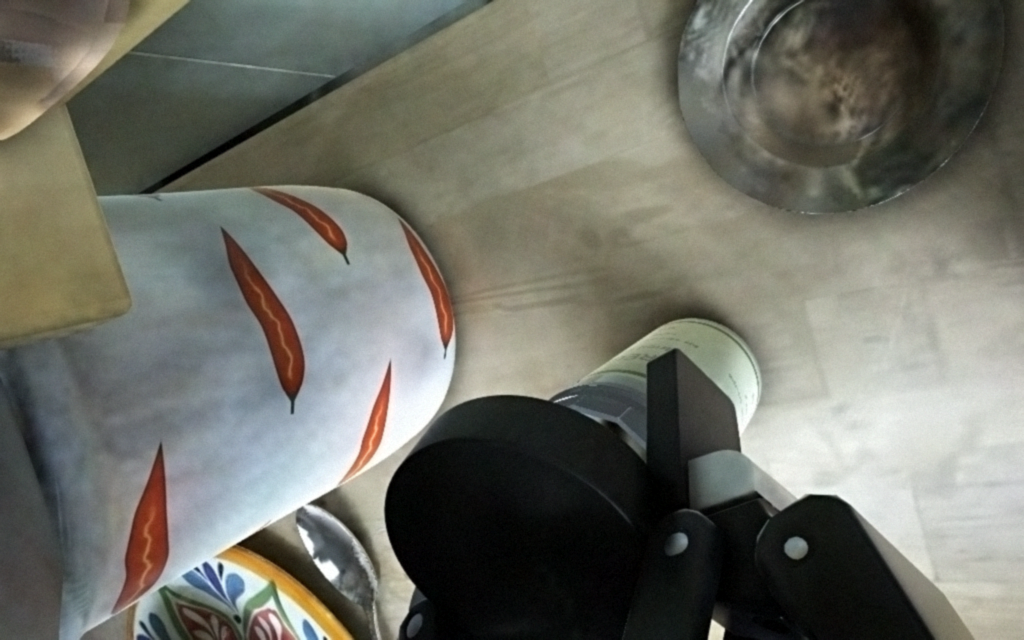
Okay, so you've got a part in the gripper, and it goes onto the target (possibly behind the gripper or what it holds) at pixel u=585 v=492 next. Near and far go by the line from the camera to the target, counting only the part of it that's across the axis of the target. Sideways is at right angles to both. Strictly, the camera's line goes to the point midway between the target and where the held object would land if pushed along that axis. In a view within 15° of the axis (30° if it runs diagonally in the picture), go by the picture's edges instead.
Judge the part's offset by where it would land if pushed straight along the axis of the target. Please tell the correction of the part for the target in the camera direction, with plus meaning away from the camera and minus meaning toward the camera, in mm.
+15.6 mm
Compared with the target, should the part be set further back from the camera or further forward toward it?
Further back
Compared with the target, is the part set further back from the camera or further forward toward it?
Further forward
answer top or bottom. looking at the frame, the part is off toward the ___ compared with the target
top
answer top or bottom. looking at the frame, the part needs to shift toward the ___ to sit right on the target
bottom
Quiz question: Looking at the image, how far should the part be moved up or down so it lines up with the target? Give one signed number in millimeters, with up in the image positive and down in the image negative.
-4.9 mm
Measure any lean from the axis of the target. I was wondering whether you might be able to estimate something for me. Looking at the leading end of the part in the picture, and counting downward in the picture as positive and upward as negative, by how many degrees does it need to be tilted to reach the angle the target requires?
+15°
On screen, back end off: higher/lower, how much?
Lower, 15°
